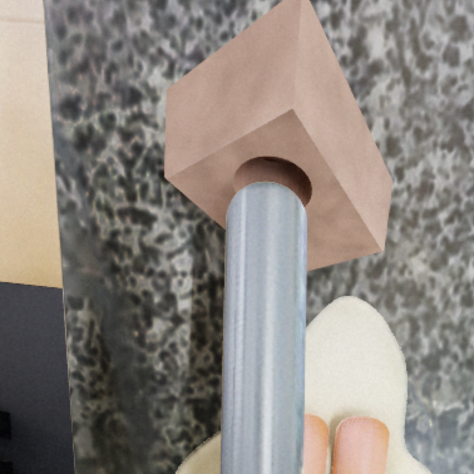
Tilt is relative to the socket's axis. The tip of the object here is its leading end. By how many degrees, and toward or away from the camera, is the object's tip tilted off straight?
14 degrees, away from the camera.
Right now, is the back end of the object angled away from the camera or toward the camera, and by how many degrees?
Toward the camera, 14 degrees
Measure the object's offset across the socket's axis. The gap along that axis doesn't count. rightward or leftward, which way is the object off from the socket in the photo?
leftward
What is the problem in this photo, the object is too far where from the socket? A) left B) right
A
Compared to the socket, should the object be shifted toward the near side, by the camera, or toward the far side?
Toward the far side, 15 mm.
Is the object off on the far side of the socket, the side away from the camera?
No
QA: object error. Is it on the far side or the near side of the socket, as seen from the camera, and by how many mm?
Near side, 15 mm
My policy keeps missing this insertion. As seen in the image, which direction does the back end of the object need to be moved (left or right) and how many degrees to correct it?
Left, 3 degrees
